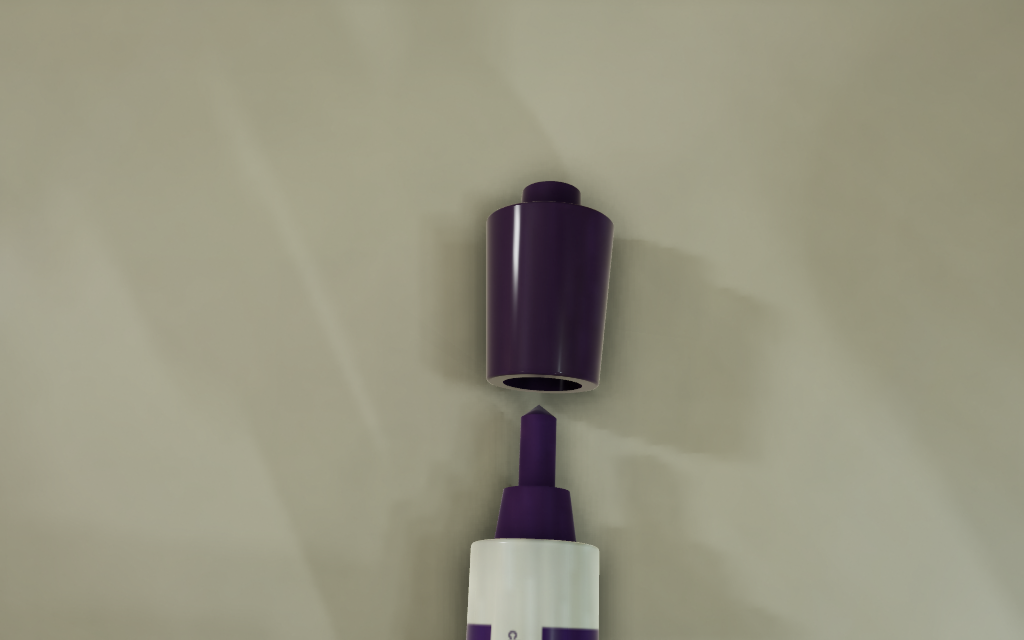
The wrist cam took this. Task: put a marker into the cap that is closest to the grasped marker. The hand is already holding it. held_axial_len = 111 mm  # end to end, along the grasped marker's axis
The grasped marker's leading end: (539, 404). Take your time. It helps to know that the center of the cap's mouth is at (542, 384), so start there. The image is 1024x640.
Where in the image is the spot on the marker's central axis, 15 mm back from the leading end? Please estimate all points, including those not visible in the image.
(535, 513)
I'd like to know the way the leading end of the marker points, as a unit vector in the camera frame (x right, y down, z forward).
[0.04, -0.93, 0.35]
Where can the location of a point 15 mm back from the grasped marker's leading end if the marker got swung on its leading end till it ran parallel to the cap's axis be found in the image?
(533, 514)
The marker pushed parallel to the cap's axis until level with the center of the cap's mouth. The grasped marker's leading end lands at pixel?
(540, 384)
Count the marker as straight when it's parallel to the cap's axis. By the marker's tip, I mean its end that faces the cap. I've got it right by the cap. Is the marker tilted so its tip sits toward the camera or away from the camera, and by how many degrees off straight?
Tip away from the camera, 7°
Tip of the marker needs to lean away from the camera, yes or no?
No
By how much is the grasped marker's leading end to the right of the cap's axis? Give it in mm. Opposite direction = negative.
-0.3
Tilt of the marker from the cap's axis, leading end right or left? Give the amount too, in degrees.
1° left
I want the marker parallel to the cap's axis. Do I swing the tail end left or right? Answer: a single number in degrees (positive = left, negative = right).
1
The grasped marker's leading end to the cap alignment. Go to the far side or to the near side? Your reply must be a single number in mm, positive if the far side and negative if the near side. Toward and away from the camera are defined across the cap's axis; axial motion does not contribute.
0.2
